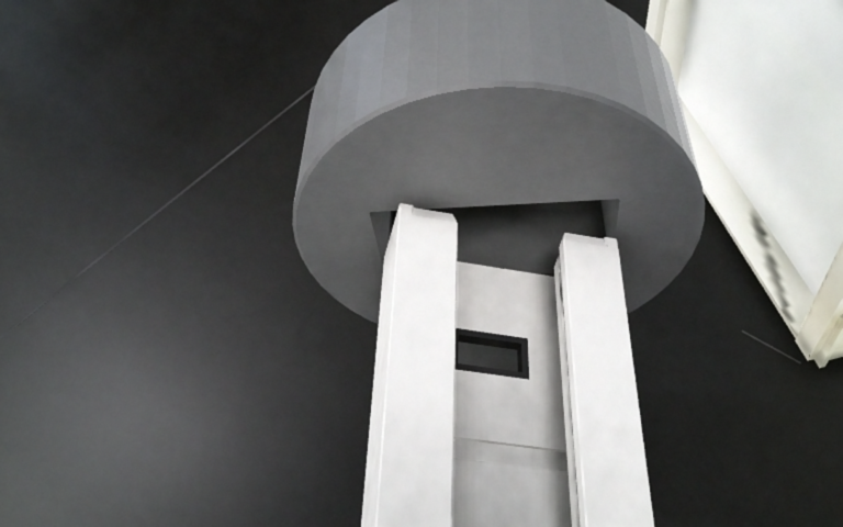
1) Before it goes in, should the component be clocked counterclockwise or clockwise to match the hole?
counterclockwise
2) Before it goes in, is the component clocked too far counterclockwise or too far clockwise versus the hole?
clockwise
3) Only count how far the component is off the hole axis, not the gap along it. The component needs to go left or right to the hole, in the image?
Left
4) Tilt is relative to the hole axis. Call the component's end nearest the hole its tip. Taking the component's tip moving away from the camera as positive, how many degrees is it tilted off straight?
-2°
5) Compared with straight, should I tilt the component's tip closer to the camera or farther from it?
Farther from the camera.
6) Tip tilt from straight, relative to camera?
2° toward the camera.
